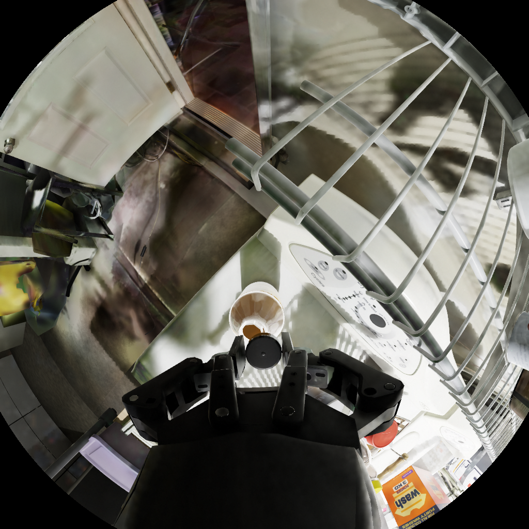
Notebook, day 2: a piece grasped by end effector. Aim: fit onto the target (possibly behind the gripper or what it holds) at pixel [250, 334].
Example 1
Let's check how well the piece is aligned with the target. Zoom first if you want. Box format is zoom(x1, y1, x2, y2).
zoom(220, 290, 320, 390)
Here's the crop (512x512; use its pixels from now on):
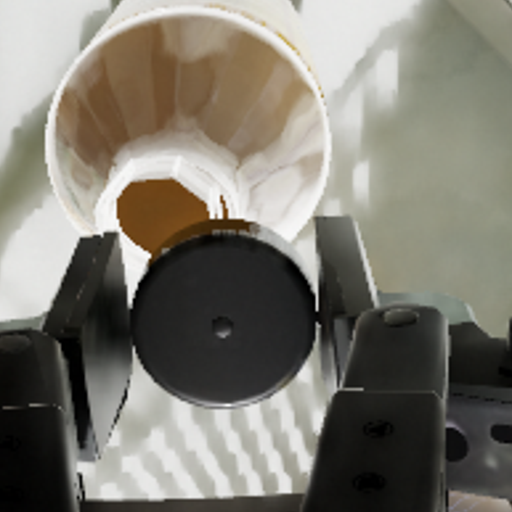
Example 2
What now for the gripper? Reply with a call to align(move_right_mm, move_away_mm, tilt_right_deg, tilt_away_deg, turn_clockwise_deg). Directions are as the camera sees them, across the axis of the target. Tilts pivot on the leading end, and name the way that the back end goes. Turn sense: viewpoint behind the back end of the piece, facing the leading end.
align(-14.1, -0.5, 3, 9, 0)
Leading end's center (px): x=225, y=304
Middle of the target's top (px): x=157, y=228
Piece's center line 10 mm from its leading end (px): x=222, y=321
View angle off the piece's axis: 15.8 degrees
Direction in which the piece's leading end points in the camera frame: [0.05, 0.14, 0.99]
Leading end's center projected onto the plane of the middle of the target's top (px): x=230, y=244
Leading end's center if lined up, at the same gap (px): x=141, y=286
